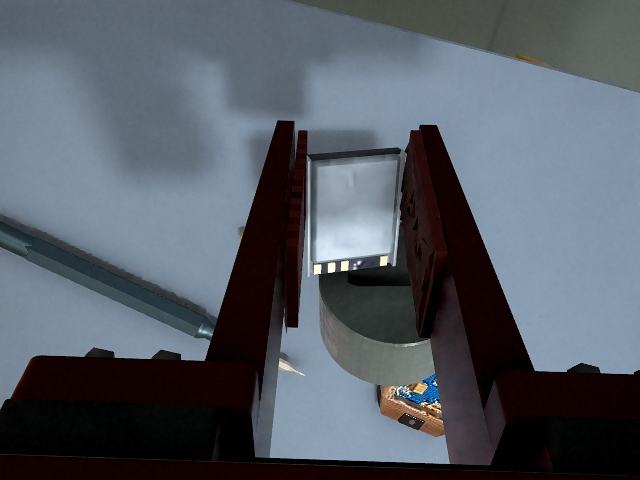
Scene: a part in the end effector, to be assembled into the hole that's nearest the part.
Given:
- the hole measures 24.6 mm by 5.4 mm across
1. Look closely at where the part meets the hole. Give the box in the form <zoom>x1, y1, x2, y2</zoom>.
<zoom>180, 60, 520, 400</zoom>
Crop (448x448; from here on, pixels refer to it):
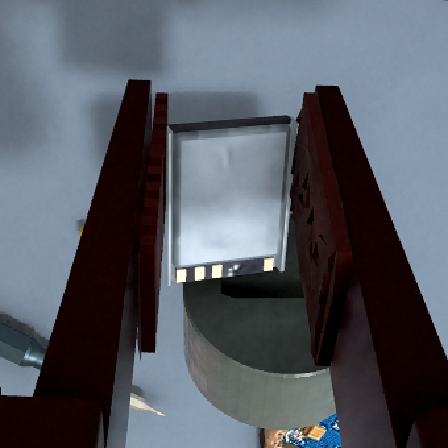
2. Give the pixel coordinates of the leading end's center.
(224, 276)
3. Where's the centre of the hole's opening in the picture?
(282, 287)
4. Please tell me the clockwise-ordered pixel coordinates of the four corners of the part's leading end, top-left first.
(162, 279), (278, 264), (284, 273), (166, 288)
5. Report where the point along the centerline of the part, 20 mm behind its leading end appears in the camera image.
(228, 180)
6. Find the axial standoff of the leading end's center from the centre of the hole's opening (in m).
0.006
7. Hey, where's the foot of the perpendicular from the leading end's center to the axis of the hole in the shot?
(285, 269)
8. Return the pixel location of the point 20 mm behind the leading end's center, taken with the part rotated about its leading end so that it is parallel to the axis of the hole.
(227, 206)
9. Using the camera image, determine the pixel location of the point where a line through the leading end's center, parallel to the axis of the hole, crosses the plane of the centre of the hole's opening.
(223, 294)
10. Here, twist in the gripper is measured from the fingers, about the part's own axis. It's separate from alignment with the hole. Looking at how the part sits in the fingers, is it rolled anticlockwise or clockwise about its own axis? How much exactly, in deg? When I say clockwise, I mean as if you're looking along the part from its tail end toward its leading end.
16° anticlockwise
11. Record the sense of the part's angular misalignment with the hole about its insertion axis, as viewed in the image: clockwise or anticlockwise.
anticlockwise
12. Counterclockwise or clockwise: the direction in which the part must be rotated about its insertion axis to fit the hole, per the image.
clockwise
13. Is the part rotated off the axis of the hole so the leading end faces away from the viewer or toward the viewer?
toward
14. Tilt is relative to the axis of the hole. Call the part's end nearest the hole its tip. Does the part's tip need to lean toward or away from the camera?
It needs to lean away from the camera.
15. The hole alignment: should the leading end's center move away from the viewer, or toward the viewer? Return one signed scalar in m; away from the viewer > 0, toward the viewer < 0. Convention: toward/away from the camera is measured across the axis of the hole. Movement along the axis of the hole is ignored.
0.003
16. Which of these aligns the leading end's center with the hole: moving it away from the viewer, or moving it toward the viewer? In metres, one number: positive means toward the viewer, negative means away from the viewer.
-0.003
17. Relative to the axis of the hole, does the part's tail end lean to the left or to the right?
left
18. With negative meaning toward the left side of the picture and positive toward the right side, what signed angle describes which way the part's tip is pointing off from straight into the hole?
+2°
